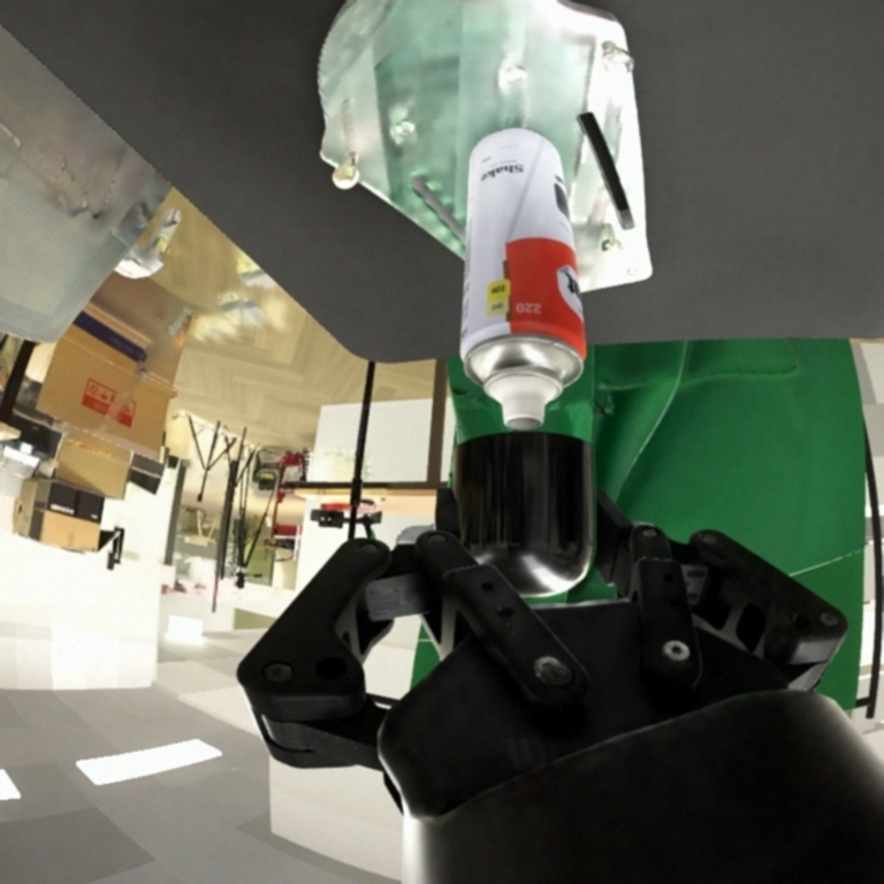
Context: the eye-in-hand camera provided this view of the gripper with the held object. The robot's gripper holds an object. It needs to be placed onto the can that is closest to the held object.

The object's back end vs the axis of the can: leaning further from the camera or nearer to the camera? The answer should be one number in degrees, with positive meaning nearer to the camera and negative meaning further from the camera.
-0.8
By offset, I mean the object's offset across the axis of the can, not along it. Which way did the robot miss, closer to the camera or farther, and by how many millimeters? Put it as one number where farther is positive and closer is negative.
-2.8 mm
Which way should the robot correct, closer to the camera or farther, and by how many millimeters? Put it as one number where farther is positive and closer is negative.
+2.8 mm
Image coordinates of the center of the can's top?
[523, 424]
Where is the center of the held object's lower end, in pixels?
[524, 453]
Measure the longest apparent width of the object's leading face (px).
141 px
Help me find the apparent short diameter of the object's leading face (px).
39 px
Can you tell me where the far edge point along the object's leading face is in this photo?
[524, 470]
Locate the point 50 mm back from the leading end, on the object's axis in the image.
[522, 588]
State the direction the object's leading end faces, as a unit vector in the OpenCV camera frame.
[0.04, -0.96, 0.29]
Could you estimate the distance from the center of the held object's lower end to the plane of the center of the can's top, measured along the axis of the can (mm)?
12.7 mm
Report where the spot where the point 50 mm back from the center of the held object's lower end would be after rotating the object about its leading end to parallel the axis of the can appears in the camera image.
[520, 588]
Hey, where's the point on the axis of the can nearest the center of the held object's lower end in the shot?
[523, 455]
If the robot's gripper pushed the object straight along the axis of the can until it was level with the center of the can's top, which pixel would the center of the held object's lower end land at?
[524, 421]
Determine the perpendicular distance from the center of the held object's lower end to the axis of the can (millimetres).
2.9 mm
